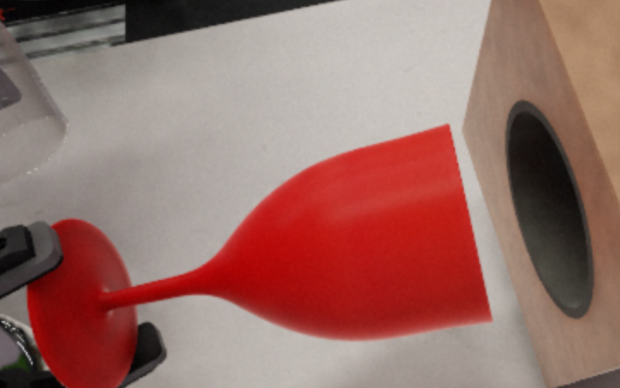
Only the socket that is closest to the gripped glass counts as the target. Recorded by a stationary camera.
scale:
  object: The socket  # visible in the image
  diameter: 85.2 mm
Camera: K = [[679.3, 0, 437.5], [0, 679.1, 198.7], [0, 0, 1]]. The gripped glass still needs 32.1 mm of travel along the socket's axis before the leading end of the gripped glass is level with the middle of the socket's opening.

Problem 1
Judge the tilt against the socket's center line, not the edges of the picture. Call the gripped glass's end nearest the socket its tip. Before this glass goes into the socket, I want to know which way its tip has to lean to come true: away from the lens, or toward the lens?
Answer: Away from the lens

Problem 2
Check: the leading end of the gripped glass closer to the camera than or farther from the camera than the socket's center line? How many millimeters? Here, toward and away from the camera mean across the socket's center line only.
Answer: Hard to tell from this view: probably between 10.0 mm closer and 1.0 mm farther. A closer look or another angle would help.

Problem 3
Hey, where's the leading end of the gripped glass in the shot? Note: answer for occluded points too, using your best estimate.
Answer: x=471, y=222

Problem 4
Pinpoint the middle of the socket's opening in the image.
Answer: x=544, y=209

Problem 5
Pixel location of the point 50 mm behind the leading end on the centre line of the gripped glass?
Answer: x=354, y=247

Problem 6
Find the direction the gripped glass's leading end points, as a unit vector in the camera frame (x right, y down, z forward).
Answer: [0.98, -0.22, -0.04]

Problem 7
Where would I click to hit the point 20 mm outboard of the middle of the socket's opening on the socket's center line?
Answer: x=499, y=221

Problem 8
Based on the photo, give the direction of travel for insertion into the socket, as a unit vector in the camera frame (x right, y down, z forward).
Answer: [0.96, -0.24, 0.15]

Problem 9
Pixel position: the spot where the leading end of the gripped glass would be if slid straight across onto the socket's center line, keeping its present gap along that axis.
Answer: x=471, y=228

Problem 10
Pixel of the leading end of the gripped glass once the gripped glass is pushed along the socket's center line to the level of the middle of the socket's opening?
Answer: x=544, y=203
